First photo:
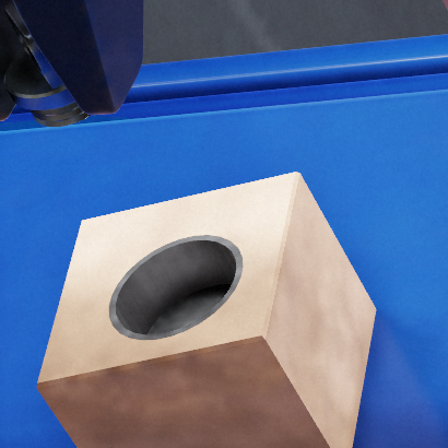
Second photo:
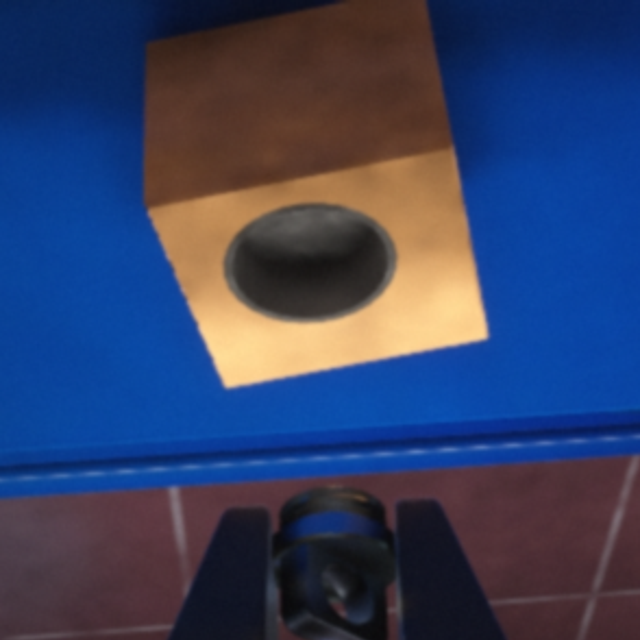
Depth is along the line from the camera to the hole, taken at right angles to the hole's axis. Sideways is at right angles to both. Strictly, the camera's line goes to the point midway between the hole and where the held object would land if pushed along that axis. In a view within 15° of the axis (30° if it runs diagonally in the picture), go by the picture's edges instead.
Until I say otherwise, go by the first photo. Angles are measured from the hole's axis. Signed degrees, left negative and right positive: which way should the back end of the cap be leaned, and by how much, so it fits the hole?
-3°

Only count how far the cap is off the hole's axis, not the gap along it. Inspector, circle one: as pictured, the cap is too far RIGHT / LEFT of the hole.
Right

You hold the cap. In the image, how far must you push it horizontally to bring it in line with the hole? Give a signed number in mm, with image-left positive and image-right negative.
+1.2 mm

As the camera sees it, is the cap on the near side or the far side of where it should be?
the far side

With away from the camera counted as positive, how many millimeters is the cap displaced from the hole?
1.5 mm

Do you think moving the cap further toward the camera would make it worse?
No

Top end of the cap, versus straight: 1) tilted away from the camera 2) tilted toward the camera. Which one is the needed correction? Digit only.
1

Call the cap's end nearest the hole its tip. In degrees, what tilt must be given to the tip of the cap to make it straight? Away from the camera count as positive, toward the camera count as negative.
-2°
